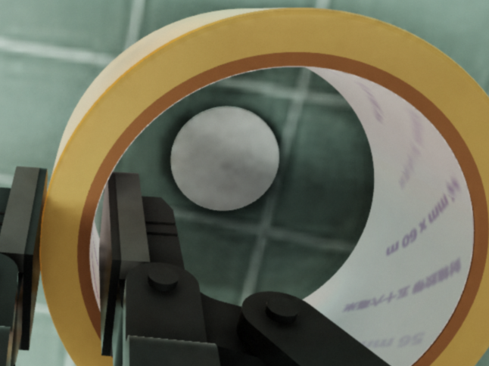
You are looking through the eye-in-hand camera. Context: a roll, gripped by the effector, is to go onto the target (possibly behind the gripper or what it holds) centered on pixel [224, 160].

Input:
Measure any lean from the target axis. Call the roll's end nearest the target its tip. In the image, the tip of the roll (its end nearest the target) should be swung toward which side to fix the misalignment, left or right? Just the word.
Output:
right
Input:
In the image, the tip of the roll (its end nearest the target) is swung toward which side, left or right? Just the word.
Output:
left
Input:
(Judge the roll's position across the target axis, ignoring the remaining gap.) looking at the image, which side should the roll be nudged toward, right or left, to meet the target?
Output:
left
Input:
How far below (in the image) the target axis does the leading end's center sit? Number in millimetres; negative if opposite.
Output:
7.8
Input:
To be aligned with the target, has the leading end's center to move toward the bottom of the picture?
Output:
no
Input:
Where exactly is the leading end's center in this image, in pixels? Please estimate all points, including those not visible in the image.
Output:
[229, 193]
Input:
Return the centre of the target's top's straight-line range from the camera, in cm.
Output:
21.2 cm
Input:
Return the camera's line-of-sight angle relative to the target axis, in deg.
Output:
11.0
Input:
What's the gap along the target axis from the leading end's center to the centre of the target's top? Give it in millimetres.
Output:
Unclear from nearly end-on: probably 0 to 11 mm. A look from the side would help.
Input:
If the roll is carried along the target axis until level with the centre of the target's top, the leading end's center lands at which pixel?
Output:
[228, 189]
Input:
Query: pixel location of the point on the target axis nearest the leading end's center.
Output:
[226, 164]
